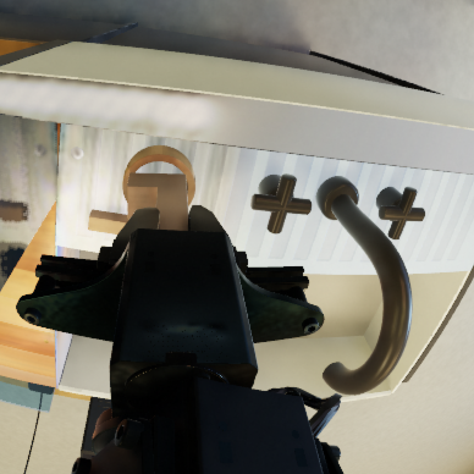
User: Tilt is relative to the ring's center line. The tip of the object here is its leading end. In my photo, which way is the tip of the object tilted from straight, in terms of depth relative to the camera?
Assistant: Toward the camera

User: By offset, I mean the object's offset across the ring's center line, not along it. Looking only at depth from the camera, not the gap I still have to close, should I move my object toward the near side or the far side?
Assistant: Toward the near side.

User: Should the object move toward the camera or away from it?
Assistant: toward

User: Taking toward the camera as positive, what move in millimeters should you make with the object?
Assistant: 3 mm
